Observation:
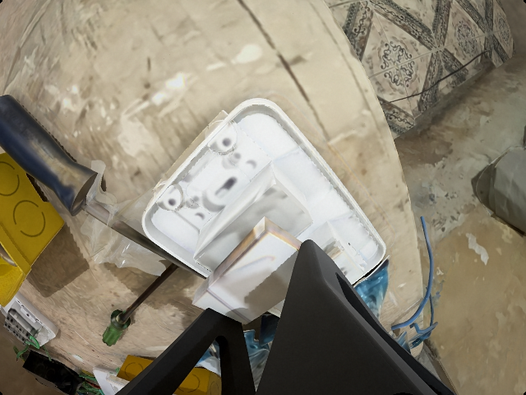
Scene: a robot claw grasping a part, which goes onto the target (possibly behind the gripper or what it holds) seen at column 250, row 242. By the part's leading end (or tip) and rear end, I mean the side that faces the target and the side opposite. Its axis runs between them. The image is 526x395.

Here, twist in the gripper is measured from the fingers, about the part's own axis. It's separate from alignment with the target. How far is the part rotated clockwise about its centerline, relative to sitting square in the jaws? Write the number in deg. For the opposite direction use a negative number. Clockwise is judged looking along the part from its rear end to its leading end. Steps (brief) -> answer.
Across its leading end, its midline runs from (223, 259) to (281, 291)
Square in the fingers, that would run from (226, 256) to (278, 293)
So it's rolled about 7° counterclockwise
Answer: -7
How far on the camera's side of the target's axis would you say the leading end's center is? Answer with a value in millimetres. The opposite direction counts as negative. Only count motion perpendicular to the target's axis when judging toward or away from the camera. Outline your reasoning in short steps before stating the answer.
Leading end at (254, 276), target at (250, 242)
Gap along the axis ≈ 9.0 mm
Pushed straight on, it lands at (252, 261)
Its miss has a component of 18.7 px farther from the camera
Scale that way ≈ 1.93 px/mm
Offset = 18.7 / 1.93 = 9.7 mm
Answer: -9.7
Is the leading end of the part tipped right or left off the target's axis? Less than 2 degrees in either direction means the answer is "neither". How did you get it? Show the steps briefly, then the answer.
Leading end at (254, 276)
10 mm back along its center line: (253, 296)
If it were straight, that would be at (256, 296)
The difference has a component of 3.0 px left
At about 2.9 px/mm, that's 3.0 / 2.9 = 1.0 mm
Its rear end leans asin(1.0 / 10) = 6° that way, so its leading end points right
Answer: Right
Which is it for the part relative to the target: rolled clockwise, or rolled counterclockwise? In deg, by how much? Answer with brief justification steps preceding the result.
Across its leading end, its midline runs from (223, 259) to (281, 291)
Matched to the target, that would run from (226, 256) to (278, 293)
So it's rolled about 8° counterclockwise
Answer: Counterclockwise, 8 degrees
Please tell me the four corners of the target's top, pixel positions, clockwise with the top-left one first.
(190, 259), (275, 182), (314, 222), (232, 286)
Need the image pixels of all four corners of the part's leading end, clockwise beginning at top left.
(264, 216), (324, 256), (247, 315), (194, 289)
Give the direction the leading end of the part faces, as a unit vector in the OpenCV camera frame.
[-0.01, -0.44, 0.90]
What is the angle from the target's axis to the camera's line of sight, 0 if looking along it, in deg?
37 degrees
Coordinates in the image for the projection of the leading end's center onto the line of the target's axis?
(252, 257)
